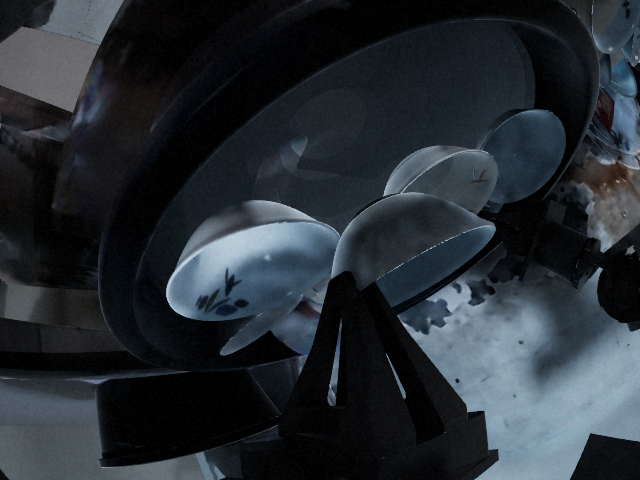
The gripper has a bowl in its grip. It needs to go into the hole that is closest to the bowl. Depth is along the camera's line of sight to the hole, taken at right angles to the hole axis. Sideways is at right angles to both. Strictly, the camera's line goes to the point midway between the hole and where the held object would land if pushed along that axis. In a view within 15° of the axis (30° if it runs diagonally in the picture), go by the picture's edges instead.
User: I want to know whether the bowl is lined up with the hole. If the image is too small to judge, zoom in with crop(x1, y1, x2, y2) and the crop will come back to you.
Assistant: crop(180, 20, 500, 340)
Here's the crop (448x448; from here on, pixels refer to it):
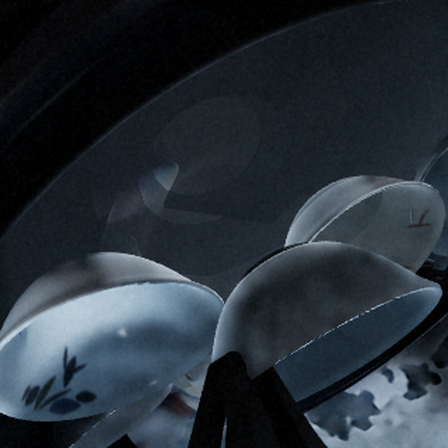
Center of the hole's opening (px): (218, 165)
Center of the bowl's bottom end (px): (278, 274)
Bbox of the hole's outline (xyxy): [139, 94, 288, 223]
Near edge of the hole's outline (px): (179, 112)
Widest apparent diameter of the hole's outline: 161 px
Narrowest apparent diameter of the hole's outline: 112 px
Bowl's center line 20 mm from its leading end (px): (299, 310)
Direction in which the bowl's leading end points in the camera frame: [-0.38, -0.82, 0.43]
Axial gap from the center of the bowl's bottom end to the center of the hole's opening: 67.5 mm
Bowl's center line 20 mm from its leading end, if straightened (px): (301, 309)
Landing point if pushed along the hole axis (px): (214, 180)
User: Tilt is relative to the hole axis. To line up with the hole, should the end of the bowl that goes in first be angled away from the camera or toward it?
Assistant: away
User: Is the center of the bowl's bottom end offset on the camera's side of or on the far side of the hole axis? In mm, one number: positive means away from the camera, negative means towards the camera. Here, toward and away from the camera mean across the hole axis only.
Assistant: 8.2
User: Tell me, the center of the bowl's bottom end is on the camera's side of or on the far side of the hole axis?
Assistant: Far side
